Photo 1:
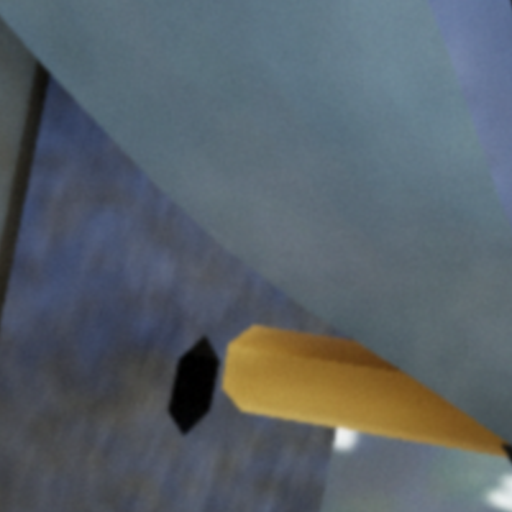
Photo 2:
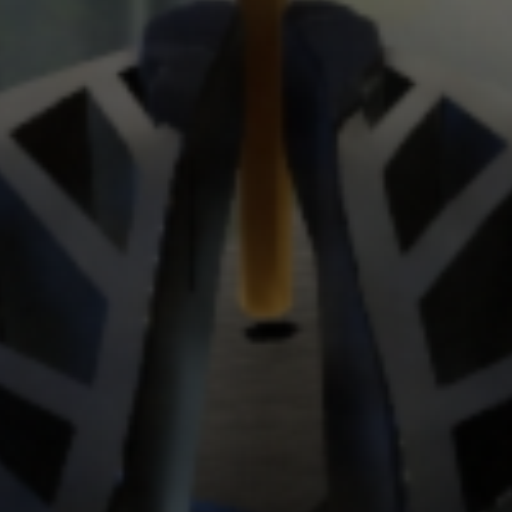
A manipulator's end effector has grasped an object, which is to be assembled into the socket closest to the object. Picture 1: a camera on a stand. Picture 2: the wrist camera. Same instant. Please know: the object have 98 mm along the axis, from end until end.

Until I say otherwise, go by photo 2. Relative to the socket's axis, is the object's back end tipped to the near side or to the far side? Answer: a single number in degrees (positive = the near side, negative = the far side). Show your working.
If it were straight, the object would be seen about 69° from end-on
It's seen about 59° from end-on
Its back end leans 69 - 59 = 10° to the near side, so its leading end points to the far side
=> +10
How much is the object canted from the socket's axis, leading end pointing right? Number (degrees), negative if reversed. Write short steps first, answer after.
Leading end at (265, 305)
20 mm back along its center line: (263, 113)
If it were straight, that would be at (240, 102)
The difference has a component of 21.5 px right
At about 11.2 px/mm, that's 21.5 / 11.2 = 1.9 mm
Its back end leans asin(1.9 / 20) = 5° that way, so its leading end points left
=> -5
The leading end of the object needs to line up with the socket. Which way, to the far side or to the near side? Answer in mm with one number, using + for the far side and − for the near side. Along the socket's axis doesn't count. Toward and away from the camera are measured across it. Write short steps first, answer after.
Photo 2: leading end at (265, 305), socket at (271, 331)
Photo 1: leading end at (247, 368), socket at (194, 385)
Let g be the gap along the axis, d the offset away from photo 2's camera, and s the offset to the right in photo 2
s ≈ -0.3 mm
In photo 2 it looks 2.5 mm out along the axis: 0.93 g + 0.37 d = 2.5
In photo 1 it looks -1.7 mm across the axis (down is positive): 0.72 d + 0.69 s = -1.7
Solving: g = 3.5 mm, d = -2.1 mm
=> +2.1
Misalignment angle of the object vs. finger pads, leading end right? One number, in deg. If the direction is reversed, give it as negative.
0
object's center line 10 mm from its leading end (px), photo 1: (397, 392)
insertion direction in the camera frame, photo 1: [-0.85, -0.23, 0.48]
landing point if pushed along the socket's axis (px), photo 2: (269, 339)
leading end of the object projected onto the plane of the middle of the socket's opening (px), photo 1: (192, 354)
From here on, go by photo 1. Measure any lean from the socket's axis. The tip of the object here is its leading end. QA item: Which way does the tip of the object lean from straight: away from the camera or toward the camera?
The tip leans 11° away from the camera.
